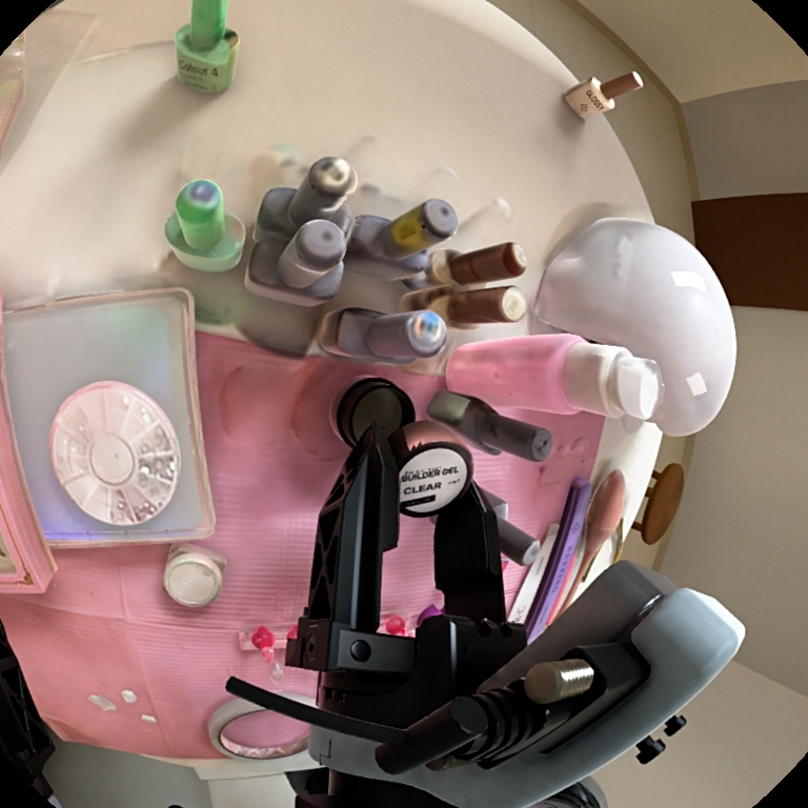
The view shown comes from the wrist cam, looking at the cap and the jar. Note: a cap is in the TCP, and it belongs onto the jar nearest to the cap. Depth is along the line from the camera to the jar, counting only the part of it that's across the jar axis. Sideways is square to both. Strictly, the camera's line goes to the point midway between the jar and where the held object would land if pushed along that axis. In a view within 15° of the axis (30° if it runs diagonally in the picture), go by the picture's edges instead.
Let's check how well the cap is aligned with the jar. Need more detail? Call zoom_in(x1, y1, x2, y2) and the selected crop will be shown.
zoom_in(310, 330, 500, 520)
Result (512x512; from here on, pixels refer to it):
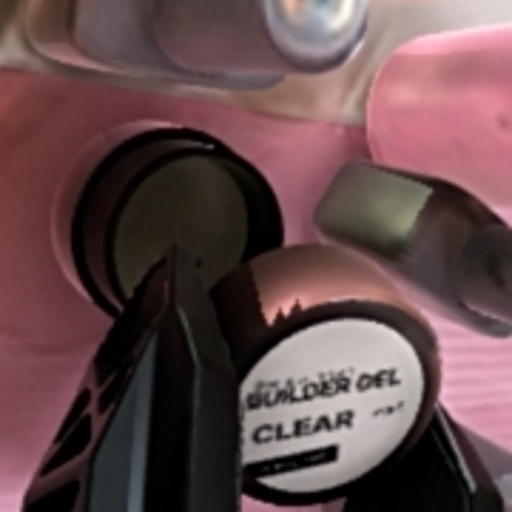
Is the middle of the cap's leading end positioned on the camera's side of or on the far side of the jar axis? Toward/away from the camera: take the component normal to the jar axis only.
Far side
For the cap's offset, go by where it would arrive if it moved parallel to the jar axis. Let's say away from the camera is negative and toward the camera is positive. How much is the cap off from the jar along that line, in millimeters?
-11 mm
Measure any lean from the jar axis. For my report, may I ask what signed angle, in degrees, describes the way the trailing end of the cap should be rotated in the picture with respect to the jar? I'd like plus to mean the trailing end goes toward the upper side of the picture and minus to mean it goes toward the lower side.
+15.8°
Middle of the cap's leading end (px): (292, 352)
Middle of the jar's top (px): (199, 245)
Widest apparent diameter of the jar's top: 197 px
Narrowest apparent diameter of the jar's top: 176 px
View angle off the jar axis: 26.9°
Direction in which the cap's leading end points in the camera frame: [-0.30, -0.40, 0.87]
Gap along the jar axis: 23 mm
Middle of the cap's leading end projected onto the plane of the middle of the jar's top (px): (227, 312)
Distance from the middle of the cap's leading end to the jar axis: 13 mm
